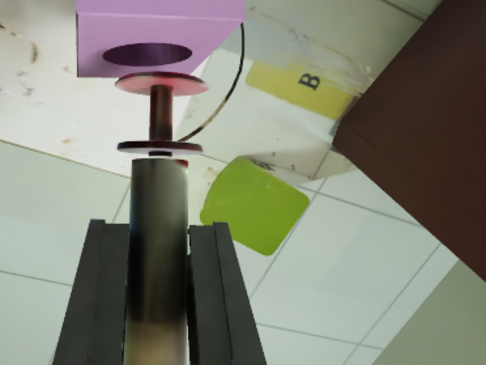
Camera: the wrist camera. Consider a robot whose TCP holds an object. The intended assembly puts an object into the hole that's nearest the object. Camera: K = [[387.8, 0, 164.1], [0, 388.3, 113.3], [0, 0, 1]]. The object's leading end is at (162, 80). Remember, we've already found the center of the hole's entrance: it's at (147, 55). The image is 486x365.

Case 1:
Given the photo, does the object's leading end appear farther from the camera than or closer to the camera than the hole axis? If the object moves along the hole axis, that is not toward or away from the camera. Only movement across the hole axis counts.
closer
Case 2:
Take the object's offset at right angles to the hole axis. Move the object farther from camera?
Yes
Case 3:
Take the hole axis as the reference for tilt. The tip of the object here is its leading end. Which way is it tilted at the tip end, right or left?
right
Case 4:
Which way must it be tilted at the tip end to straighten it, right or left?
left
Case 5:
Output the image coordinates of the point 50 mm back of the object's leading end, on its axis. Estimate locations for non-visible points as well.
(158, 225)
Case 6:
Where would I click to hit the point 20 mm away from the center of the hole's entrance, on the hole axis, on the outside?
(150, 106)
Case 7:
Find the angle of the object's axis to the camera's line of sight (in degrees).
74°
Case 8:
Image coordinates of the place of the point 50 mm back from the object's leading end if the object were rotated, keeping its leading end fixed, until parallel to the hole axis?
(170, 225)
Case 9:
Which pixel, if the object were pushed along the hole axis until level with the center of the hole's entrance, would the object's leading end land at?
(160, 47)
